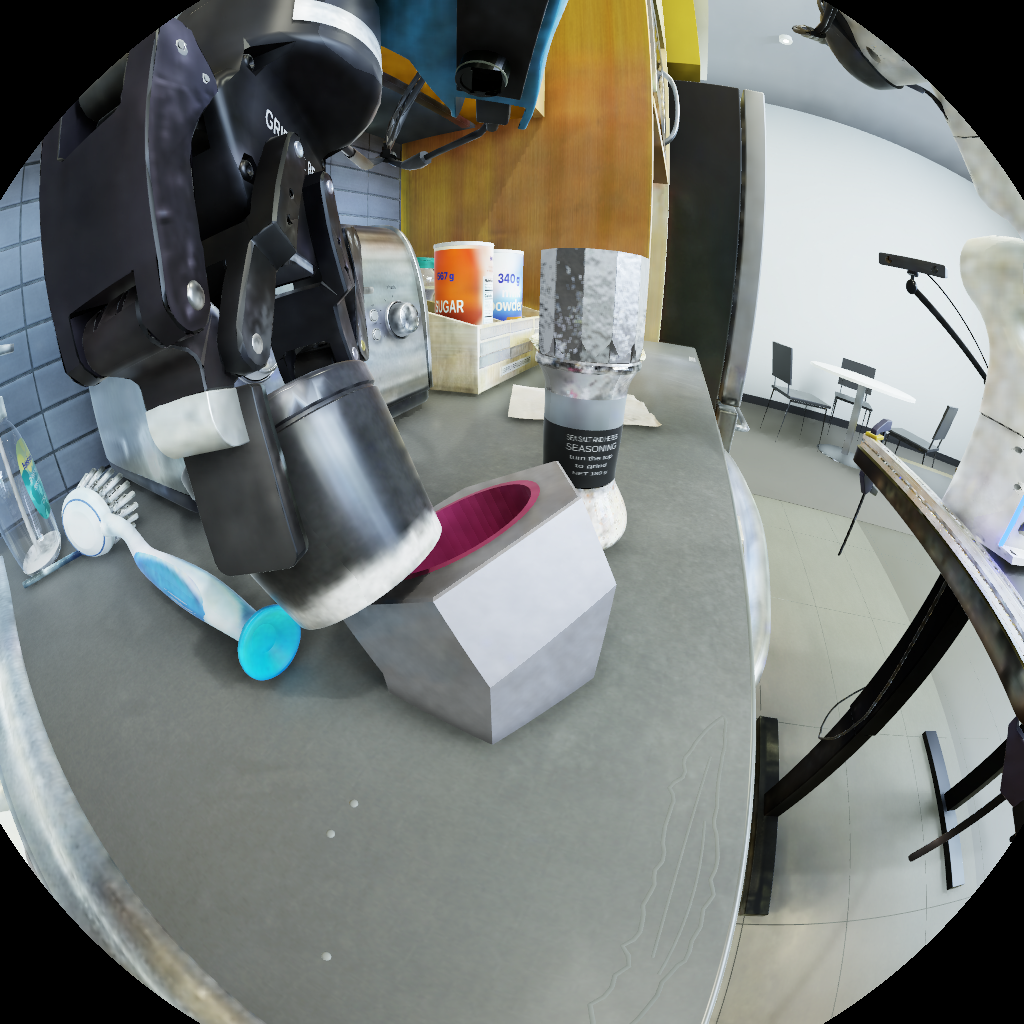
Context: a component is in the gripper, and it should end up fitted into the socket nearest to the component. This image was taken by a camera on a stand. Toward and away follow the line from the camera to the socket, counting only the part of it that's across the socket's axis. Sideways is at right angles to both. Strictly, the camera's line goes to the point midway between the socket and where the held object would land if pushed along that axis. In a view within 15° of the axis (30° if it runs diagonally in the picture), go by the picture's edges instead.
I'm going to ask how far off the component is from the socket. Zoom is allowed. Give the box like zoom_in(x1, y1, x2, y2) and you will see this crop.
zoom_in(10, 310, 550, 850)
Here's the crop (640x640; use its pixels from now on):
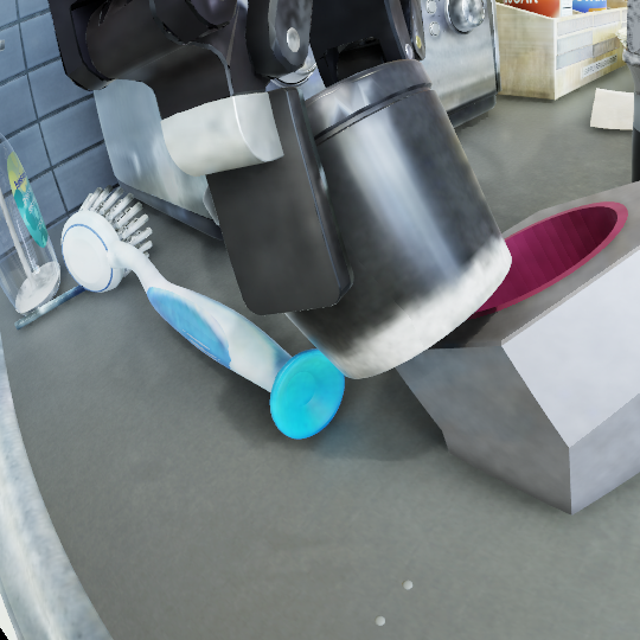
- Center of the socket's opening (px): (525,255)
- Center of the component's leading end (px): (425,312)
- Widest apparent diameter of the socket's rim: 201 px
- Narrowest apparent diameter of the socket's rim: 57 px
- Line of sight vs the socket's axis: 74°
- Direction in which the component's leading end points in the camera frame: [0.46, 0.83, 0.30]
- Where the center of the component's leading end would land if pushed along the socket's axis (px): (438,332)

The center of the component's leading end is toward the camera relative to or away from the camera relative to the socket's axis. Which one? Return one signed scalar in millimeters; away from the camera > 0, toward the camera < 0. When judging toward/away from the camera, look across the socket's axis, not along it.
-19.8

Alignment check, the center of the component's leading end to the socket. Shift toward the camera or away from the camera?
Away

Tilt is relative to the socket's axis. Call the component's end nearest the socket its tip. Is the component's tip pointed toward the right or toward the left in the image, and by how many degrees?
Toward the right, 3°

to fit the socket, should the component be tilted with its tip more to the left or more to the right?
left

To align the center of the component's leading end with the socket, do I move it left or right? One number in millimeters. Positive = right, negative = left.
+30.4
